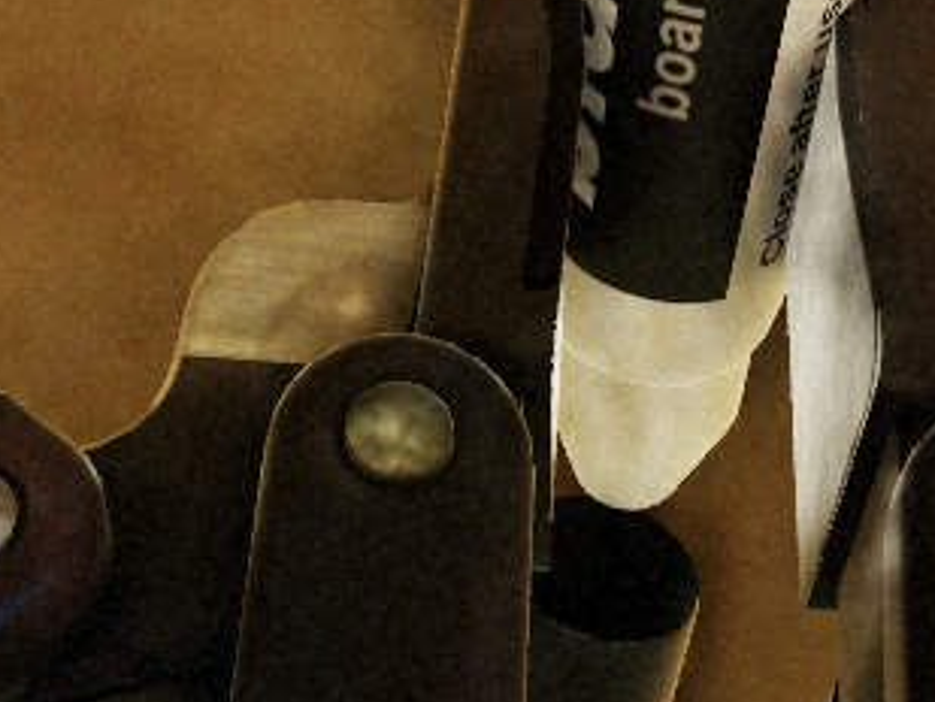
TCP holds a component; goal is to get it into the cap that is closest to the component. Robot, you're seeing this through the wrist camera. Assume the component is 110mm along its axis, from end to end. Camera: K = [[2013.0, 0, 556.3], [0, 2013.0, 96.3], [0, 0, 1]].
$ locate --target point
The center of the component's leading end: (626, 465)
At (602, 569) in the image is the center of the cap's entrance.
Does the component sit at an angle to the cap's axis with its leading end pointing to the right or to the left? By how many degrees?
6 degrees right
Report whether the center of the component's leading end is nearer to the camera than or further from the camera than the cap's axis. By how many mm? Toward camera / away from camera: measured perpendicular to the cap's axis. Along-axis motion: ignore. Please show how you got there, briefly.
Leading end at (626, 465), cap at (602, 569)
Gap along the axis ≈ 6.5 mm
Pushed straight in, it lands at (604, 526)
Its miss has a component of 41.0 px further from the camera
Scale that way ≈ 9.08 px/mm
Offset = 41.0 / 9.08 = 4.5 mm
Answer: 4.5 mm further
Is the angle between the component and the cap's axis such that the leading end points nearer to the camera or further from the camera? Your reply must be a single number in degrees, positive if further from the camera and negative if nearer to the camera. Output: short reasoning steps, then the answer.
Leading end at (626, 465)
30 mm back along its center line: (674, 188)
If it were straight, that would be at (743, 141)
The difference has a component of 54.9 px nearer to the camera
At about 7.85 px/mm, that's 54.9 / 7.85 = 7.0 mm
Its rear end leans asin(7.0 / 30) = 13° that way, so its leading end points further from the camera
Answer: 13
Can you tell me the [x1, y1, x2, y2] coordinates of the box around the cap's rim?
[507, 499, 696, 646]
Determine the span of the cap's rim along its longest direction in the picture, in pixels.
197
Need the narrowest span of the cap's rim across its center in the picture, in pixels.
136
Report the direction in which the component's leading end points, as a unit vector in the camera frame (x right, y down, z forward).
[-0.08, 0.72, 0.68]
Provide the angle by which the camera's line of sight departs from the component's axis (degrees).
37
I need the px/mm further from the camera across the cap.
9.3
